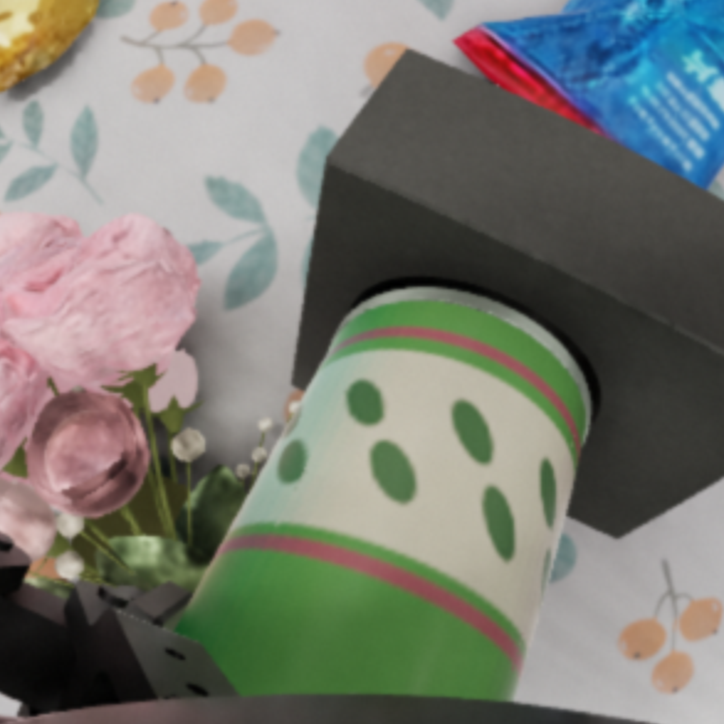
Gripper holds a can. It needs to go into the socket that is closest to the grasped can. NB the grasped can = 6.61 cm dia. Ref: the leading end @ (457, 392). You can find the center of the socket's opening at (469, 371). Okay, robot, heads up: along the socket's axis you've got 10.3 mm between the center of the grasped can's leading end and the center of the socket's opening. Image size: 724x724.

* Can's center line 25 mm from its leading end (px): (426, 472)
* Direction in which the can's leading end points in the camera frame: [0.36, -0.70, 0.61]
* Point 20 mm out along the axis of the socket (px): (442, 435)
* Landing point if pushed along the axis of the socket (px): (471, 359)
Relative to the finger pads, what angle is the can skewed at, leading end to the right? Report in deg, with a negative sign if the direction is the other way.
0
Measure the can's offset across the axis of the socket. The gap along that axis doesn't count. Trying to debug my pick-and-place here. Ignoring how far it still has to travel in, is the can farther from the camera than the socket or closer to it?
Closer
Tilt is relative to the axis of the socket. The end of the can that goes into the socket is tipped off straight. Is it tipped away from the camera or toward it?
away
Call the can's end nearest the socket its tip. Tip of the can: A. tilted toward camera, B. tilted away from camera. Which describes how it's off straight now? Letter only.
B
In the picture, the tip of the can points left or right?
left
